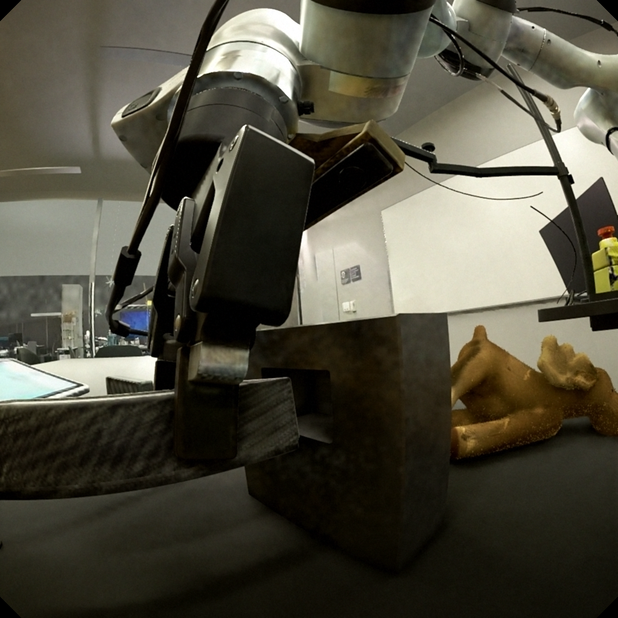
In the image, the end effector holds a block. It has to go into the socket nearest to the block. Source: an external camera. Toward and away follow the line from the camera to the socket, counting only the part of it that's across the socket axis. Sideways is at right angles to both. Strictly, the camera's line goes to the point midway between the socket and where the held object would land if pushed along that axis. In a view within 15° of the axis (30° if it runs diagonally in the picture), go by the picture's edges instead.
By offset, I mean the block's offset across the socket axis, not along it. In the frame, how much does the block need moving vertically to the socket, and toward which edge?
1 mm, toward the top edge
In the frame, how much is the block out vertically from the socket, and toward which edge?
1 mm, toward the bottom edge
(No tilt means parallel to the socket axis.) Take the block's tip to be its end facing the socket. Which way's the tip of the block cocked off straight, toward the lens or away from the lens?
Toward
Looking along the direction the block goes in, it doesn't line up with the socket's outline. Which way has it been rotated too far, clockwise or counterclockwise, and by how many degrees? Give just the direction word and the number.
counterclockwise 6
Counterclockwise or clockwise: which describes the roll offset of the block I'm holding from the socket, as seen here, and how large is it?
Counterclockwise, 6°.
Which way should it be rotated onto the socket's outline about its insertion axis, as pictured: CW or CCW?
CW
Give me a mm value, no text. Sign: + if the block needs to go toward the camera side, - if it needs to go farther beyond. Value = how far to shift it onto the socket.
9
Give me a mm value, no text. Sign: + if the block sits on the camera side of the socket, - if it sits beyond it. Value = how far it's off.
-9
